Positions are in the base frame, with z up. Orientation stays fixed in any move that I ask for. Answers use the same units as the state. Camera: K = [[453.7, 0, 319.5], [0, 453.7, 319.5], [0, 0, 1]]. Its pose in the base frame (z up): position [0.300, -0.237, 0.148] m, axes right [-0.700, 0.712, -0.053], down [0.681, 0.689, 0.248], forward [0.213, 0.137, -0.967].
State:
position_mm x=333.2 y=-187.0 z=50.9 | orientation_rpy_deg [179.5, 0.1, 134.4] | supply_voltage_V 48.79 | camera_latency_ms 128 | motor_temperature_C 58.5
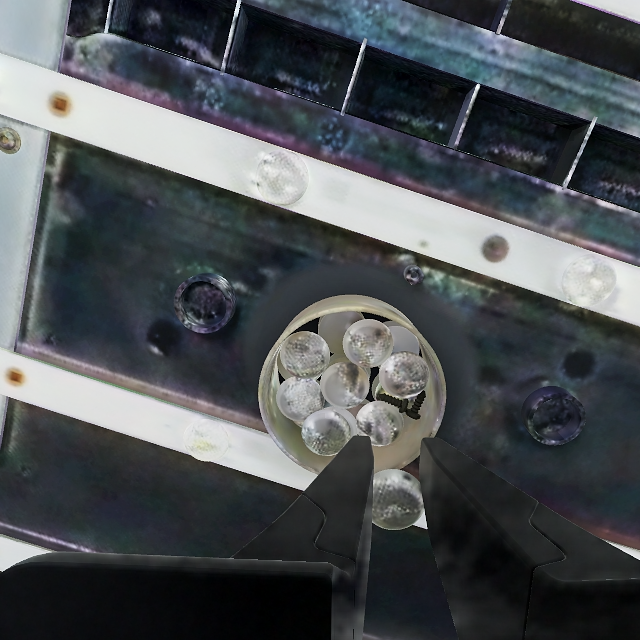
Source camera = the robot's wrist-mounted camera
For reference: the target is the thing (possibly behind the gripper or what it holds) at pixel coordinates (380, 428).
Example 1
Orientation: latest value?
[179.5, 0.1, 134.4]
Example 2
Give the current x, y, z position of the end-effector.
x=333.2 y=-187.0 z=50.9
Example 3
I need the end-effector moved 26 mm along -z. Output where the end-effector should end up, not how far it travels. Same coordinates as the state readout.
x=333.2 y=-187.0 z=24.9
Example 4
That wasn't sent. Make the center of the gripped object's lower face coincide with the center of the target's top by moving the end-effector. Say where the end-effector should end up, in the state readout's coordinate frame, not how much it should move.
x=333.5 y=-187.4 z=16.3
